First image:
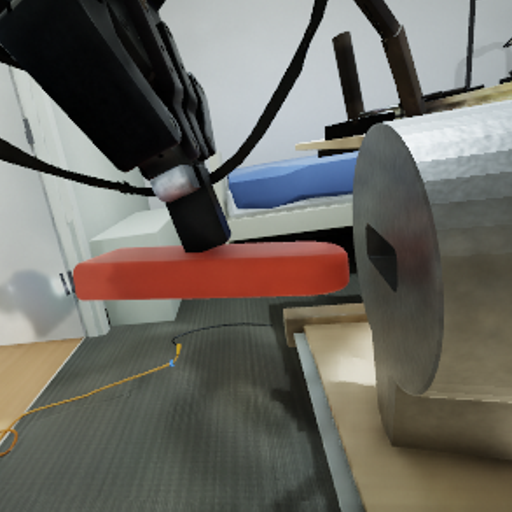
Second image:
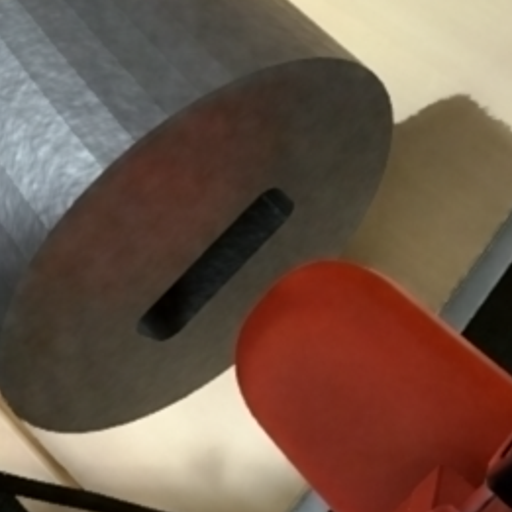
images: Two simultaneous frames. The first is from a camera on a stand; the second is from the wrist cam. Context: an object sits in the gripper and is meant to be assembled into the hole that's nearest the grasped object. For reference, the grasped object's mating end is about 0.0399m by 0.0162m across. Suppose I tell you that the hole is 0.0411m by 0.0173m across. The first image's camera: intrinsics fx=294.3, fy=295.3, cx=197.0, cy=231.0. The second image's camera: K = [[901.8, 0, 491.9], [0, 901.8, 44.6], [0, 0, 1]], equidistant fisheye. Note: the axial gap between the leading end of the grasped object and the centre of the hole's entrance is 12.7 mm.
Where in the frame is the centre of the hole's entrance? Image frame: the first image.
(379, 253)
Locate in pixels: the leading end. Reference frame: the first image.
(347, 264)
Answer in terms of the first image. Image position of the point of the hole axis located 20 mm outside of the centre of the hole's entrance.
(326, 256)
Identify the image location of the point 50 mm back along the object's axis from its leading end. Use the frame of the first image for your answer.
(227, 268)
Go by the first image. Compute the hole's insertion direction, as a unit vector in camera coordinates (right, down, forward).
[0.95, -0.09, -0.30]
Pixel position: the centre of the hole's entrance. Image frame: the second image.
(216, 266)
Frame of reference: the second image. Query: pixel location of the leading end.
(273, 299)
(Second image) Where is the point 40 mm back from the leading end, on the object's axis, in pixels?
(417, 441)
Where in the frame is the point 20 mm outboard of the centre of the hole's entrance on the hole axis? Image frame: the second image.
(281, 335)
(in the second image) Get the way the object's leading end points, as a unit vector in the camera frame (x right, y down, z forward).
[-0.73, -0.56, 0.40]
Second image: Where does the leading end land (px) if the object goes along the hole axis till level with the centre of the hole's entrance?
(233, 256)
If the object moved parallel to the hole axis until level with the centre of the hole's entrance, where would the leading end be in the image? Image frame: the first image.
(382, 262)
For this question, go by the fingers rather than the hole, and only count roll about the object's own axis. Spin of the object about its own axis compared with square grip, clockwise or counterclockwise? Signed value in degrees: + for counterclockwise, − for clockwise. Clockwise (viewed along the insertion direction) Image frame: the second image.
2
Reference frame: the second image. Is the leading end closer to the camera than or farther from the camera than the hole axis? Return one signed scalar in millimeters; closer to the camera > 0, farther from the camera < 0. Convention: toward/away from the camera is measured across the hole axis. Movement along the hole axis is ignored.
-2.0
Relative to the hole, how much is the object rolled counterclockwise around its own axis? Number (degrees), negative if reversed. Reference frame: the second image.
8
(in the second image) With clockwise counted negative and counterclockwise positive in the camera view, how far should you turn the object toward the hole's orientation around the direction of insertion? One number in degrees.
-8°
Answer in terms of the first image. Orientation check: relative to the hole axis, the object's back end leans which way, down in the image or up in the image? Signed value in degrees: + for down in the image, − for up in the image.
-1
